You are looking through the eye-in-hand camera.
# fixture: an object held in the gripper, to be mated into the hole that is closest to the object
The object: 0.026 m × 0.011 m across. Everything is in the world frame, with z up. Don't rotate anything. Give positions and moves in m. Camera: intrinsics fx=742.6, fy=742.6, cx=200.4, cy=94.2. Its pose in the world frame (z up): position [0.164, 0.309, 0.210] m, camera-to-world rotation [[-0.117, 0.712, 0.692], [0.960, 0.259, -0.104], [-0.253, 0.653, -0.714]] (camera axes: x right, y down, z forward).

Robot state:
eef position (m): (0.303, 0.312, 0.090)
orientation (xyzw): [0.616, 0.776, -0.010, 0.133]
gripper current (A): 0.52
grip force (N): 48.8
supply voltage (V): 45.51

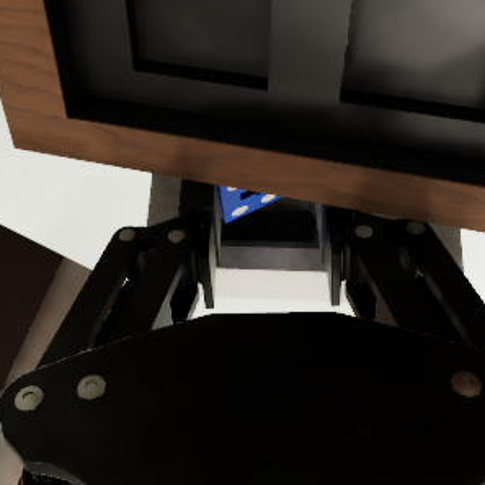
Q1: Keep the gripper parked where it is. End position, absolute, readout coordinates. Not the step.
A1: (0.303, 0.312, 0.090)
